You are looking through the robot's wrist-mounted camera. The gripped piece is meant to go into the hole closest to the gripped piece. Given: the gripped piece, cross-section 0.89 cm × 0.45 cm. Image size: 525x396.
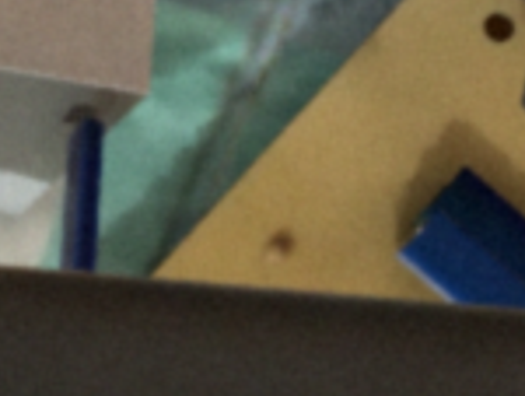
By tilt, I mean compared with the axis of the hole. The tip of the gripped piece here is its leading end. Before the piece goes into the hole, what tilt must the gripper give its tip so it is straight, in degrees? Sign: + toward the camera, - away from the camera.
+9°
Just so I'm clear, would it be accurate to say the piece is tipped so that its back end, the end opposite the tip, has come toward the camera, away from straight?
Yes
